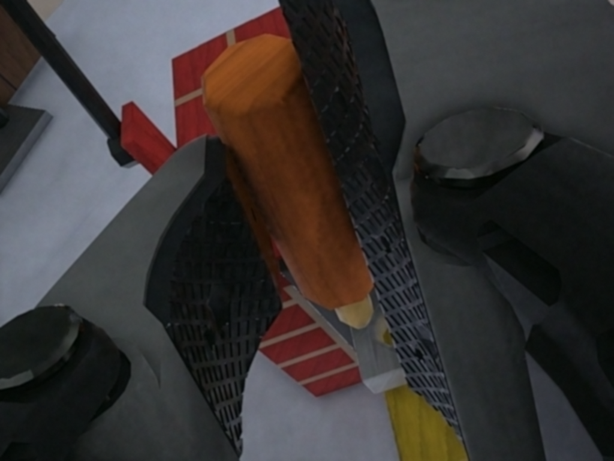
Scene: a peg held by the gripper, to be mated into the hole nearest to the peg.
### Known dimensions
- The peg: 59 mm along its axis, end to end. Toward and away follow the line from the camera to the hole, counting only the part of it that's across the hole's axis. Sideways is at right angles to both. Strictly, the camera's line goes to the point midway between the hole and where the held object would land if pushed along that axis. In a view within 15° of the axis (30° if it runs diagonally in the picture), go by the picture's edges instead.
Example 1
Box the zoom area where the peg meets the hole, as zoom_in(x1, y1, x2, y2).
zoom_in(240, 190, 440, 390)
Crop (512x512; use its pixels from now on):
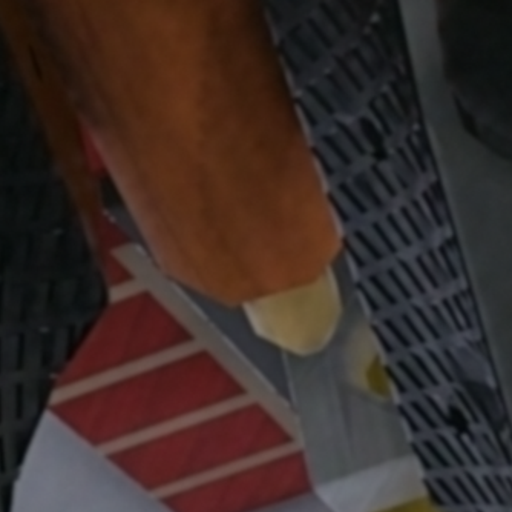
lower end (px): (308, 335)
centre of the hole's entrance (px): (389, 342)
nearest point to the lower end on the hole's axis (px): (361, 307)
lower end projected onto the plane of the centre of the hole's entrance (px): (337, 368)
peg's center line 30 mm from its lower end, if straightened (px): (123, 123)
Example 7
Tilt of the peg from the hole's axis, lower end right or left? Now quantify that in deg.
left, 9 degrees
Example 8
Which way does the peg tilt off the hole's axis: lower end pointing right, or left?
left
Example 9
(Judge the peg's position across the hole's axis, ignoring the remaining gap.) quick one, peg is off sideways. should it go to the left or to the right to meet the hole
to the right
